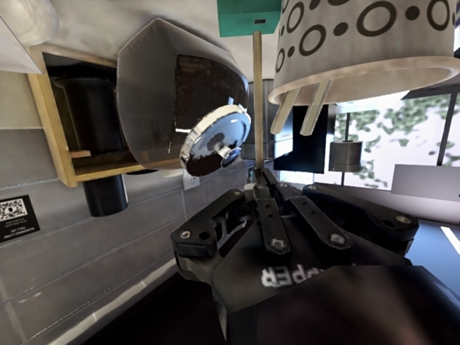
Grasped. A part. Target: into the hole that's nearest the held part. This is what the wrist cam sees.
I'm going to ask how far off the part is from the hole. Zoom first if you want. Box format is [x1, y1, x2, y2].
[210, 0, 310, 100]
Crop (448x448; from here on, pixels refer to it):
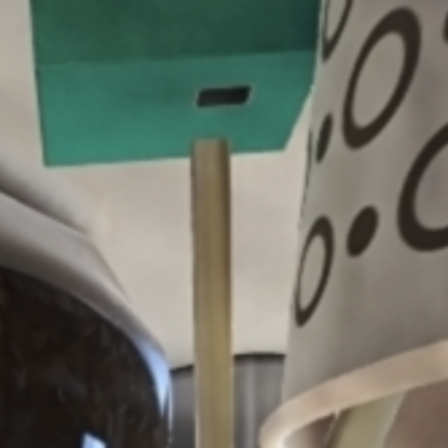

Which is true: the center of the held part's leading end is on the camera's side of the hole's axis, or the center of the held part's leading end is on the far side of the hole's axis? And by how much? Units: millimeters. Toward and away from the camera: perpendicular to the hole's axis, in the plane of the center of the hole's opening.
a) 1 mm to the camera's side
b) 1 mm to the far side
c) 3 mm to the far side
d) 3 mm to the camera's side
d

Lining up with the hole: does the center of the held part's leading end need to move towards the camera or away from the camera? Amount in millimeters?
Away, 3 mm
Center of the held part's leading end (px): (210,143)
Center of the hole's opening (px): (223,96)
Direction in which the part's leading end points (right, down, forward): [-0.06, -0.97, -0.22]

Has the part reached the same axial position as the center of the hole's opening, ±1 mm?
No
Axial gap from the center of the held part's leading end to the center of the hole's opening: 9 mm
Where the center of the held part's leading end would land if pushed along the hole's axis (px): (209,88)
